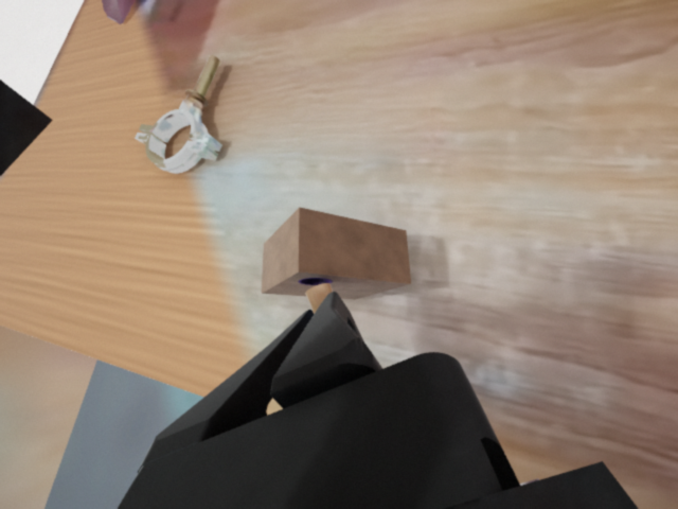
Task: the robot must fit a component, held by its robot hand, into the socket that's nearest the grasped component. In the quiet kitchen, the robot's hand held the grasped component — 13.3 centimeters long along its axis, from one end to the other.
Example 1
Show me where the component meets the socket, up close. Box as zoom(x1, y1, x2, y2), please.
zoom(260, 220, 370, 330)
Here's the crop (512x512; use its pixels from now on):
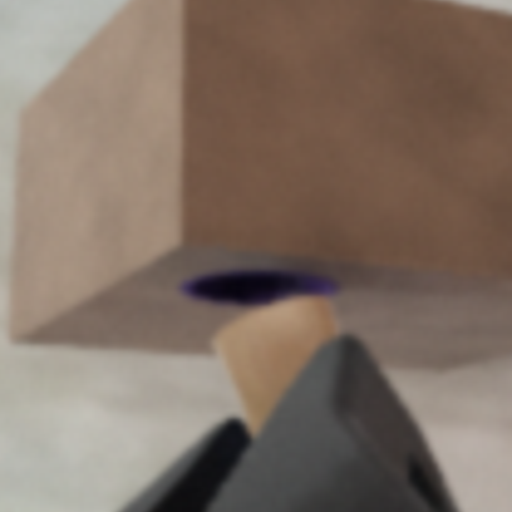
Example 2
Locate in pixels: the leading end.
(271, 320)
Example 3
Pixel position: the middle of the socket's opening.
(260, 288)
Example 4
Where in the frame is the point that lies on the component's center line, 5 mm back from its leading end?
(289, 368)
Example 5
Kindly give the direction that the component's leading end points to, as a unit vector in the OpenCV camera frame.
[-0.36, -0.88, 0.32]
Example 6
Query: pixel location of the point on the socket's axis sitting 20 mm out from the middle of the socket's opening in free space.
(260, 486)
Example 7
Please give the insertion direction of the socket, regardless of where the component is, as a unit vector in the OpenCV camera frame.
[-0.02, -0.95, 0.30]
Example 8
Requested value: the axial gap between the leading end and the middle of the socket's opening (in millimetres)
4.9 mm
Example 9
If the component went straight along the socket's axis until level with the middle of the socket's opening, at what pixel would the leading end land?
(271, 271)
